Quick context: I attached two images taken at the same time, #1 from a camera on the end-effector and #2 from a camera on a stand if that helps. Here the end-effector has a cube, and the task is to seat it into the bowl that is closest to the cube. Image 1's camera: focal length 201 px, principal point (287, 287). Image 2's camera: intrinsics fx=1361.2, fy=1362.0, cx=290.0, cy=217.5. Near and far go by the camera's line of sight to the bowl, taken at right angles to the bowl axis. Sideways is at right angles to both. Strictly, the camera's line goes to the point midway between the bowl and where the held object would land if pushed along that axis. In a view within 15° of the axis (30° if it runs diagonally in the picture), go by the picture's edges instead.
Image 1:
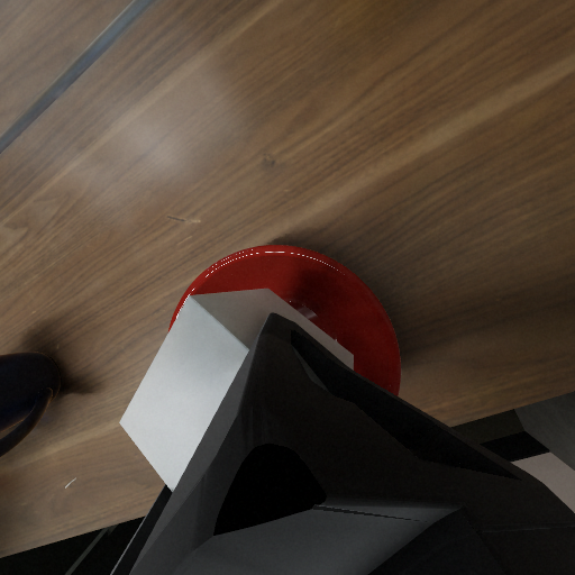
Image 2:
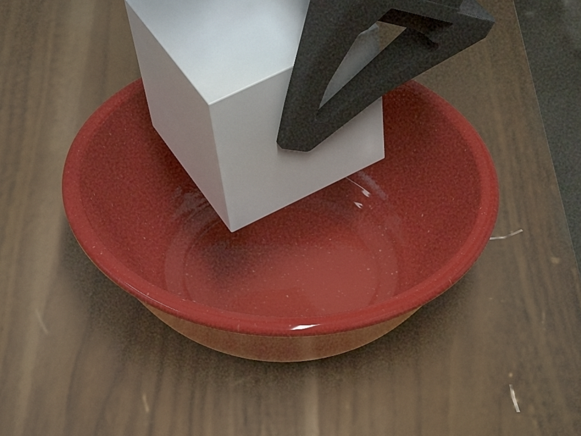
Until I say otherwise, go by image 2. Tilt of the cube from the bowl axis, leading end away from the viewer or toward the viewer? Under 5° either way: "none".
away

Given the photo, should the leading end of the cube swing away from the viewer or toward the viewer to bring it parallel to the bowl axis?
toward

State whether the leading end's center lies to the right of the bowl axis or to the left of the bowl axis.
left

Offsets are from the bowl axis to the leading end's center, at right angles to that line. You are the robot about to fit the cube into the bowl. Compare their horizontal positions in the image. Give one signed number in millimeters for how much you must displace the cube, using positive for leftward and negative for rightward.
-5.7 mm

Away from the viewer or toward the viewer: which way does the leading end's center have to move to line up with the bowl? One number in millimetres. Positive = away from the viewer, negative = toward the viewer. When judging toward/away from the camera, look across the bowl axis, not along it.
-10.0

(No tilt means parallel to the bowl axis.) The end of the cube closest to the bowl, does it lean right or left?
It leans right.

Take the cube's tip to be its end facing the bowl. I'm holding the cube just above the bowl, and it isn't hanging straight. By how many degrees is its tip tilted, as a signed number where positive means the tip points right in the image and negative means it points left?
5°
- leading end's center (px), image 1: (279, 358)
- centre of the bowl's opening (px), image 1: (272, 367)
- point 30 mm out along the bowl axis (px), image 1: (258, 392)
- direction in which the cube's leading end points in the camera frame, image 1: [0.32, -0.04, 0.95]
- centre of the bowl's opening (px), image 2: (281, 172)
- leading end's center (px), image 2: (266, 141)
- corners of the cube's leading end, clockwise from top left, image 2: (152, 125), (297, 59), (385, 158), (231, 233)
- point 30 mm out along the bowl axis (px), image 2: (281, 109)
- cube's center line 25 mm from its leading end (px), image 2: (259, 94)
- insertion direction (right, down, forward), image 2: [0.00, 0.74, 0.68]
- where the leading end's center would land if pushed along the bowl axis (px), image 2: (266, 155)
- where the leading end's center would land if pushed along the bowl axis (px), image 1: (281, 354)
